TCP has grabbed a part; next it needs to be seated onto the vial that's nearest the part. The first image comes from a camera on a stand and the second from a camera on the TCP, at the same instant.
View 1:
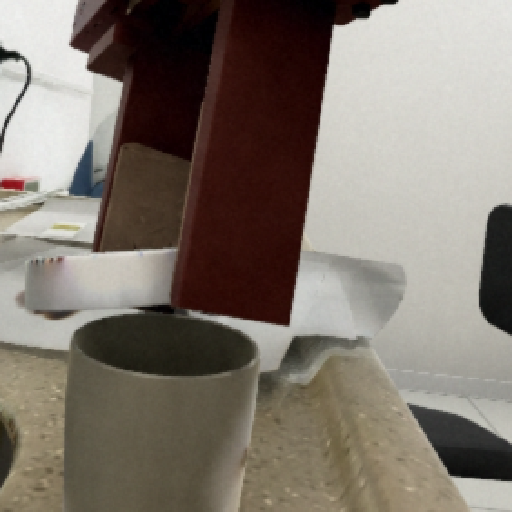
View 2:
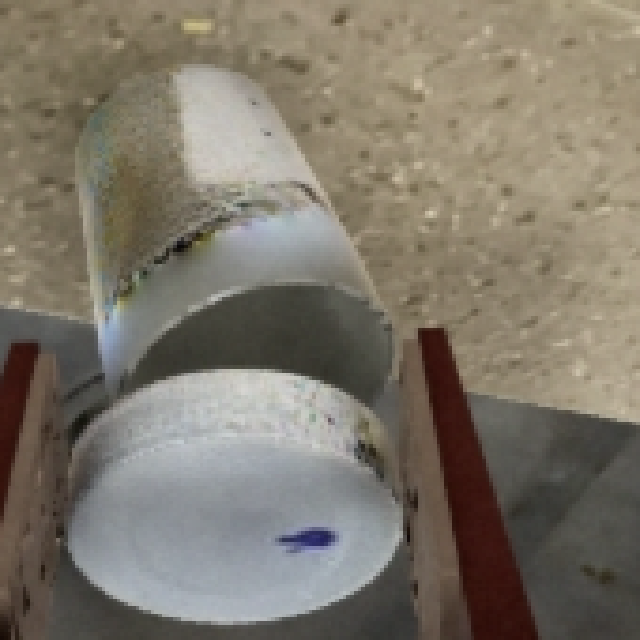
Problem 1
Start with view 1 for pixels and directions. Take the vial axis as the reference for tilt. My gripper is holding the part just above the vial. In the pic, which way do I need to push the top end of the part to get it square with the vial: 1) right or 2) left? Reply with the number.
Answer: 1
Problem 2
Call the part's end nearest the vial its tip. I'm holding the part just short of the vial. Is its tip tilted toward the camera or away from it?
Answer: Toward the camera.
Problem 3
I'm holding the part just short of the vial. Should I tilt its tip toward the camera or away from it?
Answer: Away from the camera.
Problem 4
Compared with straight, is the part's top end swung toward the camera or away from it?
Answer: The top end is swung away from the camera.
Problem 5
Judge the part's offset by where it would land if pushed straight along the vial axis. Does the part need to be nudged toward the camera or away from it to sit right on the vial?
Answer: Toward it
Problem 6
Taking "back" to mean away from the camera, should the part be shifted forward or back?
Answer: forward
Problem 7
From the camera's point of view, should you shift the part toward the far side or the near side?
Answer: The near side
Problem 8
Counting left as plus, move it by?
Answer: -8 mm
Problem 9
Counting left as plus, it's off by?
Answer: 8 mm
